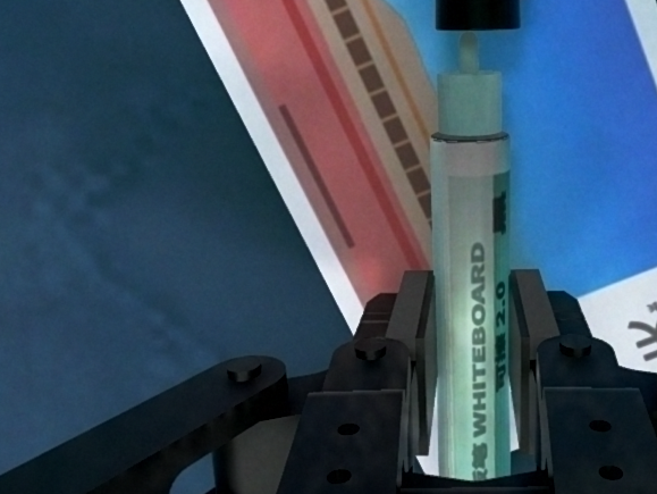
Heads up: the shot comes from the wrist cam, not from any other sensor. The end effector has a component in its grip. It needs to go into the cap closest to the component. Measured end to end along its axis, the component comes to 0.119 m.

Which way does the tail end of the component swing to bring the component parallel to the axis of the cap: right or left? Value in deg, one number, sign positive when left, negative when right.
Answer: 0

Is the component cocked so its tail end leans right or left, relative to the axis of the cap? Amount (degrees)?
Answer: 0°

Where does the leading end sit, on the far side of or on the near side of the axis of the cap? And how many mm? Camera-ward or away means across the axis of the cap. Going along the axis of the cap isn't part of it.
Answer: Hard to tell from this view: probably between 6 mm to the near side and 22 mm to the far side. A closer look or another angle would help.

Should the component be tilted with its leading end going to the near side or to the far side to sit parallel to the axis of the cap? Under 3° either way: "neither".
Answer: neither

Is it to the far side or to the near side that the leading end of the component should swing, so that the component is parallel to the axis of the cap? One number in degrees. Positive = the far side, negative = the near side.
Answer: -1
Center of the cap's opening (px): [478, 29]
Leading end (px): [468, 31]
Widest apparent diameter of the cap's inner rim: 72 px
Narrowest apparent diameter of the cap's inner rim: 2 px
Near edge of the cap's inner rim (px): [478, 30]
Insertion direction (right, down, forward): [-0.02, -0.97, -0.26]
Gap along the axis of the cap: 0 mm
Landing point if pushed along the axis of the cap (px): [468, 29]
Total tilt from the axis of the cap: 1°
